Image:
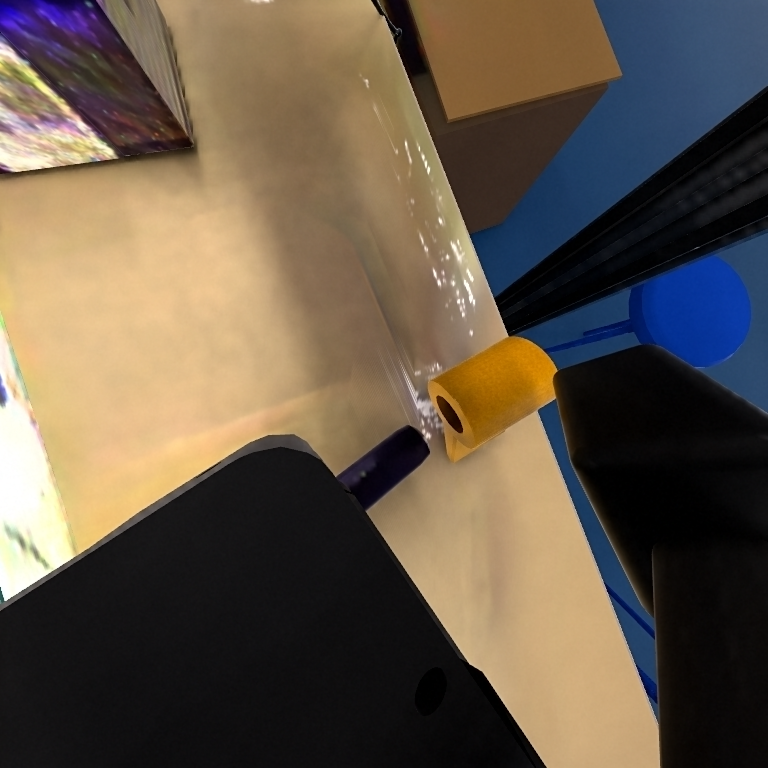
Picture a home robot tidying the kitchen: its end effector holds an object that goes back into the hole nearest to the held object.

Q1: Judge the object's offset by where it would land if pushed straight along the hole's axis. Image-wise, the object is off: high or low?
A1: Low
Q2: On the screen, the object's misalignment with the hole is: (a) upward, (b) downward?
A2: (b) downward
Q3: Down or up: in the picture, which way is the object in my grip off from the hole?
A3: down
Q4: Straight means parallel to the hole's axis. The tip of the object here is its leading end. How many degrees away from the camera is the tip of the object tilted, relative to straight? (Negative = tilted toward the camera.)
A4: 8°
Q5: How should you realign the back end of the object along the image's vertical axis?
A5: Tilt it up
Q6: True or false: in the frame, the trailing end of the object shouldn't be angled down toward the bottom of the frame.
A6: True
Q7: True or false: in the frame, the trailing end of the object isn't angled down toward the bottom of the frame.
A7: False
